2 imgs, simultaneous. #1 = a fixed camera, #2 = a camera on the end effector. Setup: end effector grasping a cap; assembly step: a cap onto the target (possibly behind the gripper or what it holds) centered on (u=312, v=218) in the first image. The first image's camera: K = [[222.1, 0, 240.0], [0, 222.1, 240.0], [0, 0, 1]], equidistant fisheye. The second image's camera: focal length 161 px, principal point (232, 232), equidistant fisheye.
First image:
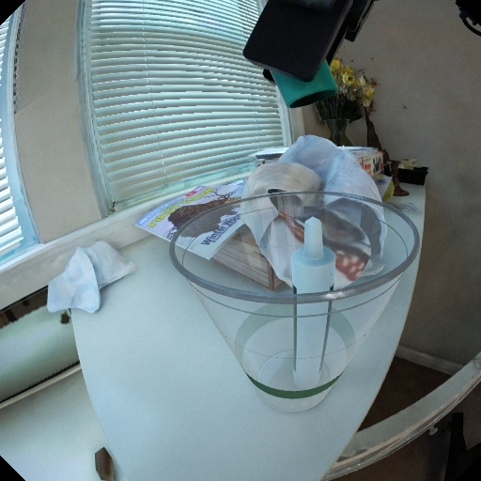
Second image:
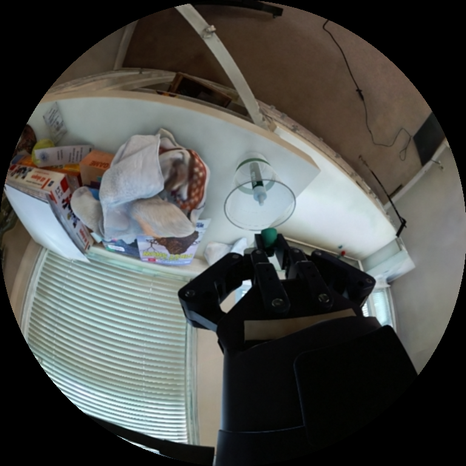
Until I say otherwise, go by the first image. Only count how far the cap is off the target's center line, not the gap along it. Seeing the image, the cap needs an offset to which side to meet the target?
The left

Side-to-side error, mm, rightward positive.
3 mm

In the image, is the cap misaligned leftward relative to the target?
No

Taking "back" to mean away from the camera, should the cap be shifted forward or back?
back

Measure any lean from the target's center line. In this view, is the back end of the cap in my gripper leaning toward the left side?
Yes

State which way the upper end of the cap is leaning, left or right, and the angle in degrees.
Left, 13 degrees

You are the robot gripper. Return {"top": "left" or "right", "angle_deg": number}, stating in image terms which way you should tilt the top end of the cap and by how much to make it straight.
{"top": "right", "angle_deg": 13}

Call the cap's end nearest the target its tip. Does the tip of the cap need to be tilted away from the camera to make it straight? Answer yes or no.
yes
